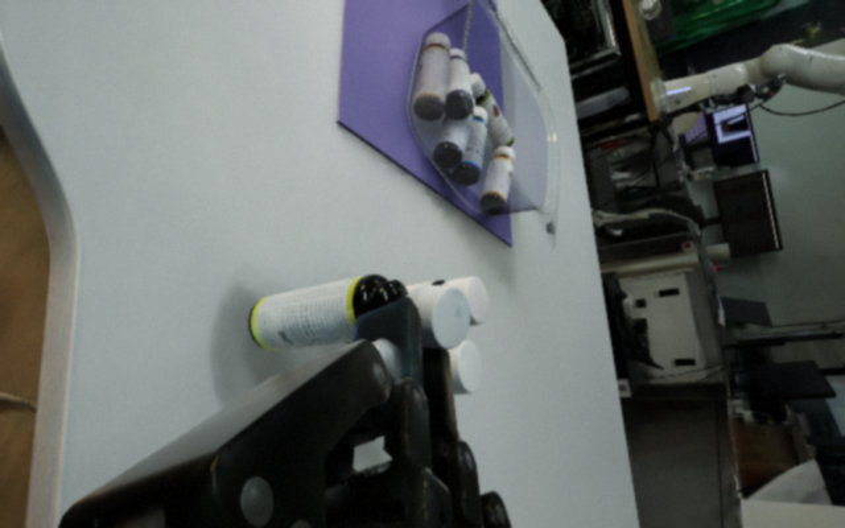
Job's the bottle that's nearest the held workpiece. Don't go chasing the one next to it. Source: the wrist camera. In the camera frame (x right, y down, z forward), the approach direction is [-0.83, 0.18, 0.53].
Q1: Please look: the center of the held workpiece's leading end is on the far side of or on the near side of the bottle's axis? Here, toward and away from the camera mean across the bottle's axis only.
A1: Far side
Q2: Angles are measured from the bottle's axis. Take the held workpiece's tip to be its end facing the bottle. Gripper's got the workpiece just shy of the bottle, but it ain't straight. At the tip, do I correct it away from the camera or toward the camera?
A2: Toward
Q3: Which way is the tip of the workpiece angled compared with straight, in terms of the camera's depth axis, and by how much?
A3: Away from the camera, 10°
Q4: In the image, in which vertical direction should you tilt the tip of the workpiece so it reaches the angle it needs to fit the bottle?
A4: Down
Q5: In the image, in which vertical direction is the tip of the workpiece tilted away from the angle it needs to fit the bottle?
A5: Up
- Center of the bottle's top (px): x=397, y=301
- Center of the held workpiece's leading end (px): x=421, y=315
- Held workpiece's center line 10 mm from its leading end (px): x=443, y=317
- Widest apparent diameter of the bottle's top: 44 px
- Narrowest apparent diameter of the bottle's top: 26 px
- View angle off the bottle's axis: 54°
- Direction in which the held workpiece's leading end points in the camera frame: [-0.75, 0.01, 0.67]
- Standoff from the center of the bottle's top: 8.1 mm
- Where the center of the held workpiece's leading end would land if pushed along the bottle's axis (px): x=403, y=318
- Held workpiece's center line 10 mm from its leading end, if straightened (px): x=446, y=311
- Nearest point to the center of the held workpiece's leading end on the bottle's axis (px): x=416, y=298
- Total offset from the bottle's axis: 6.3 mm
